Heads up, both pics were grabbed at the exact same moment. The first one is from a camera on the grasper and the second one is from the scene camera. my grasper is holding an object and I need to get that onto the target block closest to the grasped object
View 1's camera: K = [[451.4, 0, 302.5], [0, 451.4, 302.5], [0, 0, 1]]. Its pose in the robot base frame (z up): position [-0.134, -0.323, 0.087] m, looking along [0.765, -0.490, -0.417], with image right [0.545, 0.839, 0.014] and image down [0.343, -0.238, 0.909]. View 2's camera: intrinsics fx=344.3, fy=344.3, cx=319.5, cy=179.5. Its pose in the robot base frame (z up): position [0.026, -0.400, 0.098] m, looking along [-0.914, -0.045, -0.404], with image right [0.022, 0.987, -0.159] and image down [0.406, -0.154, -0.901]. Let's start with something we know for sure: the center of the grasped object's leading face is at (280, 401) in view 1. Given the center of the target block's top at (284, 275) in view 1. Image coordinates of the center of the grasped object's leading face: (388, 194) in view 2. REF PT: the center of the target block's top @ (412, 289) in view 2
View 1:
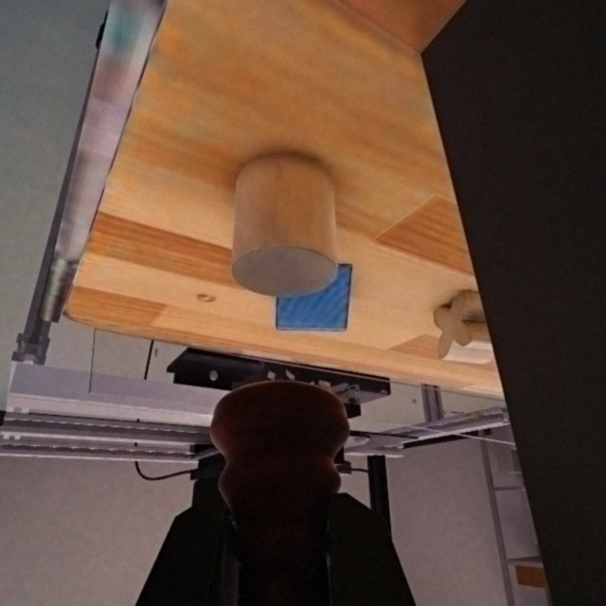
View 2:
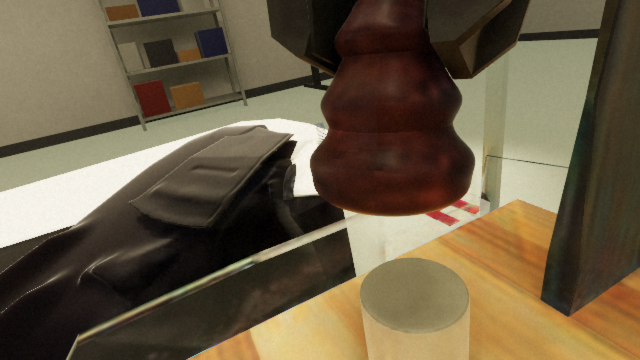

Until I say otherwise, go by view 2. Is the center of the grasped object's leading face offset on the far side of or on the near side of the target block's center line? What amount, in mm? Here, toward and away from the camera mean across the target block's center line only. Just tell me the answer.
6.0 mm to the near side
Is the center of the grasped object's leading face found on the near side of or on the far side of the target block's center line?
near side
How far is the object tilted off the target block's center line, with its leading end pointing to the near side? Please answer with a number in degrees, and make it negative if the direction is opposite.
9.0
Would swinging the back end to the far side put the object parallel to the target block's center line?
no
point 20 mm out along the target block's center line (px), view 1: (284, 346)
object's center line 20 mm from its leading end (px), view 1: (280, 485)
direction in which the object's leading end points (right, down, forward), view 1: [-0.03, -0.82, 0.57]
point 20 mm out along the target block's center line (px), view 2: (407, 226)
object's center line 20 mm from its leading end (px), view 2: (388, 100)
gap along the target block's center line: 32.2 mm
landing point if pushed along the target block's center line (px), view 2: (398, 305)
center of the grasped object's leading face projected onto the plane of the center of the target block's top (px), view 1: (281, 287)
